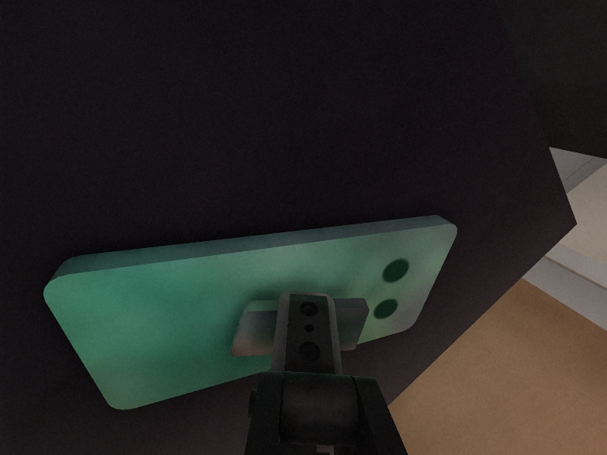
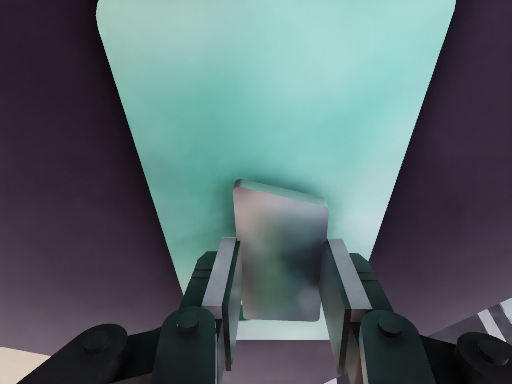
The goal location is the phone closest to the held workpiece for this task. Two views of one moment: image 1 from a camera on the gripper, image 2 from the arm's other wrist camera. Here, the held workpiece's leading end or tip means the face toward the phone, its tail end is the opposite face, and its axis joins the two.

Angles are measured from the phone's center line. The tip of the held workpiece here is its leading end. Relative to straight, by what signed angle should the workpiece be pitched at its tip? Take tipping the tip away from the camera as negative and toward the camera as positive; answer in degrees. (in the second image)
+13.6°
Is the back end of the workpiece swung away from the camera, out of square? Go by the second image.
No
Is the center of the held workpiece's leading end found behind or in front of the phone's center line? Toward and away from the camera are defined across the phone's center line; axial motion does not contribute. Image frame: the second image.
in front
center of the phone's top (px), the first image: x=299, y=312
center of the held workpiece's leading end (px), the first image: x=297, y=322
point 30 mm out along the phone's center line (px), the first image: x=323, y=369
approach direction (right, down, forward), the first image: [-0.34, -0.48, 0.81]
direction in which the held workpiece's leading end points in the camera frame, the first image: [-0.10, -0.52, 0.85]
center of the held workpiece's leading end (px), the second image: x=280, y=252
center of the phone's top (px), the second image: x=270, y=242
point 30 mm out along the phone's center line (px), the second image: x=274, y=315
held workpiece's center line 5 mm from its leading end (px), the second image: x=281, y=261
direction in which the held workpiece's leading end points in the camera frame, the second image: [0.03, -0.47, 0.88]
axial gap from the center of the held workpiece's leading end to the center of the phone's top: 8.0 mm
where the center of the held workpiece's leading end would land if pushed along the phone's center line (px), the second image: x=279, y=235
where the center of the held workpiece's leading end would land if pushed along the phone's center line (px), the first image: x=291, y=309
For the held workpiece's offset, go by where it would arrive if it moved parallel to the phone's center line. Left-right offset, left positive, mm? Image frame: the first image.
2.8 mm
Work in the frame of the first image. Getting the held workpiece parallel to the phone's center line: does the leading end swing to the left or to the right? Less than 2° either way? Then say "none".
left
